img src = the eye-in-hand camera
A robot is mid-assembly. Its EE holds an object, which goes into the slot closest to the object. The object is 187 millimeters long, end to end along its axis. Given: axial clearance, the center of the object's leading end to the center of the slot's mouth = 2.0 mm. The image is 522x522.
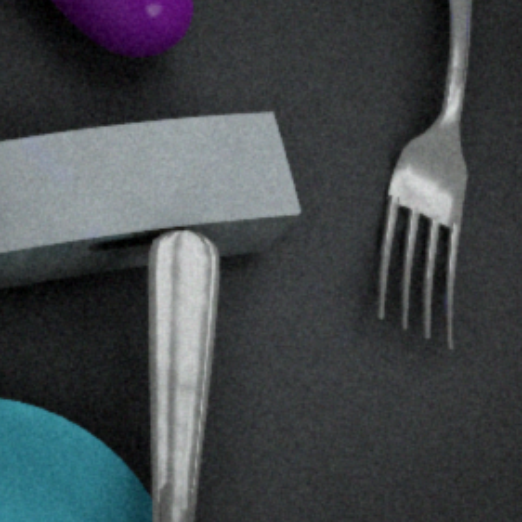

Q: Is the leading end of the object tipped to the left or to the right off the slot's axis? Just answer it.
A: Right
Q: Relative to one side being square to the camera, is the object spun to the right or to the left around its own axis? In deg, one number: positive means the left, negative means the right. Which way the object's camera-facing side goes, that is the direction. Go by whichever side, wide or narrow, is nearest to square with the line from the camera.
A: -11
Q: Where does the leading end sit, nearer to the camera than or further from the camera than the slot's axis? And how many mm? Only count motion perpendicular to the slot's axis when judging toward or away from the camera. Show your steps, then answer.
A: Leading end at [185, 231], slot at [140, 241]
Gap along the axis ≈ 2.0 mm
Pushed straight in, it lands at [183, 222]
Its miss has a component of 9.6 px nearer to the camera
Scale that way ≈ 1.29 px/mm
Offset = 9.6 / 1.29 = 7.4 mm
Final answer: Nearer, 7.4 mm
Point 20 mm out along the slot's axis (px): [157, 323]
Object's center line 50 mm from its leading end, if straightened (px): [230, 454]
